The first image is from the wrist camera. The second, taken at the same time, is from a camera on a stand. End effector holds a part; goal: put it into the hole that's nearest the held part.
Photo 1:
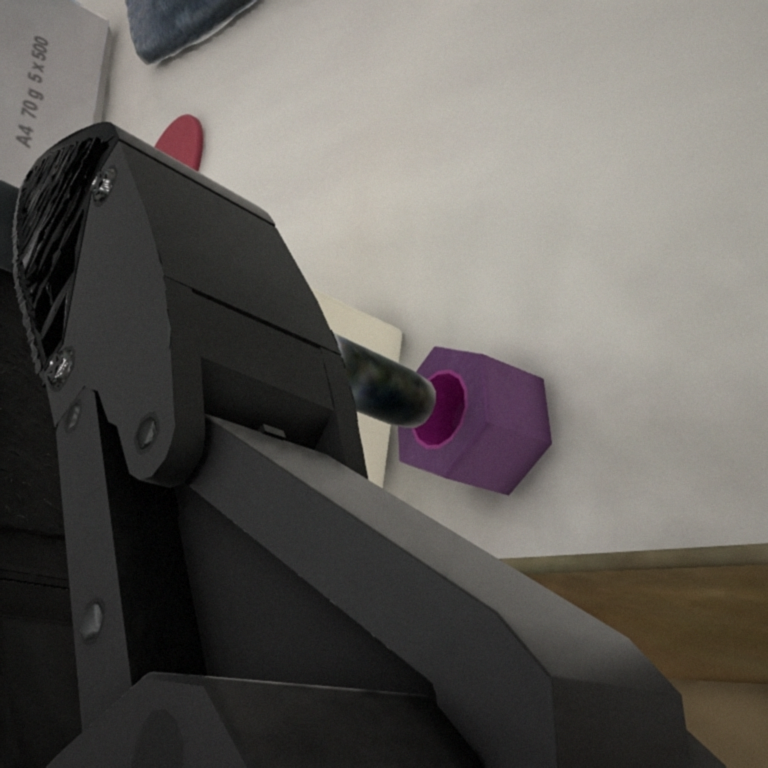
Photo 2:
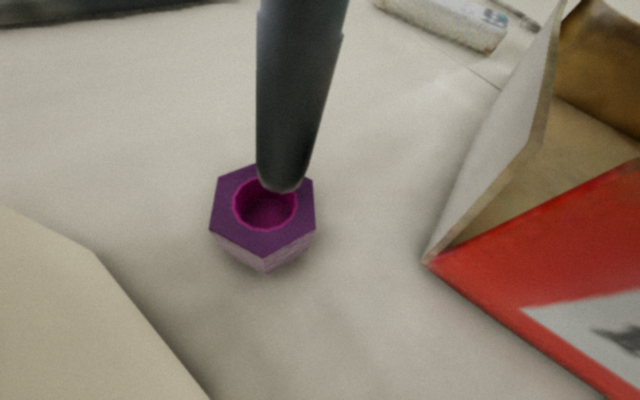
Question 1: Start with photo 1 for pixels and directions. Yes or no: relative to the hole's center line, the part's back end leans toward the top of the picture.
Yes
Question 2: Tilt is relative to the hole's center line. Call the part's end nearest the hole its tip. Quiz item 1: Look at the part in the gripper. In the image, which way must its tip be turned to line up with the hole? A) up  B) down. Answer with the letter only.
A
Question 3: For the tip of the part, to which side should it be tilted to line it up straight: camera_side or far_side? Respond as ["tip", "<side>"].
["tip", "camera_side"]
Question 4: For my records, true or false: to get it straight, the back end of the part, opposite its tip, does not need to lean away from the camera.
False
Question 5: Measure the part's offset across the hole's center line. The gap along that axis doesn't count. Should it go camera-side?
No.
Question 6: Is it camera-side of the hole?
Yes.
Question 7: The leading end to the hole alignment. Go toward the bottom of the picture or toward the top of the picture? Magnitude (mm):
0.5 mm up
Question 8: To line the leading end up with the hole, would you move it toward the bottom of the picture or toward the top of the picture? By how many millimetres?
0.5 mm up
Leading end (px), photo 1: (418, 404)
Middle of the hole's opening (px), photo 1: (438, 409)
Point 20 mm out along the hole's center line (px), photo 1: (384, 391)
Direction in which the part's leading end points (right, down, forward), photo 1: [0.67, 0.30, 0.68]
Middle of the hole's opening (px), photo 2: (265, 201)
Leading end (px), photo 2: (280, 178)
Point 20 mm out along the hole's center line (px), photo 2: (262, 167)
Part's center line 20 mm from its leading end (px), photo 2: (287, 127)
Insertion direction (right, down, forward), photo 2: [-0.16, 0.50, 0.85]
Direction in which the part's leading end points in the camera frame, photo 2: [-0.23, 0.58, 0.78]
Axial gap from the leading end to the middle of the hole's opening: 12.0 mm
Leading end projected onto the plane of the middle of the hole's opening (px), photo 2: (279, 196)
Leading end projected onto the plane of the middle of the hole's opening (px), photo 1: (449, 414)
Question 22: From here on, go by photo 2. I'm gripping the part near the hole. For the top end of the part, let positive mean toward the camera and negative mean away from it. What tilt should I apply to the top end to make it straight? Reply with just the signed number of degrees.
6
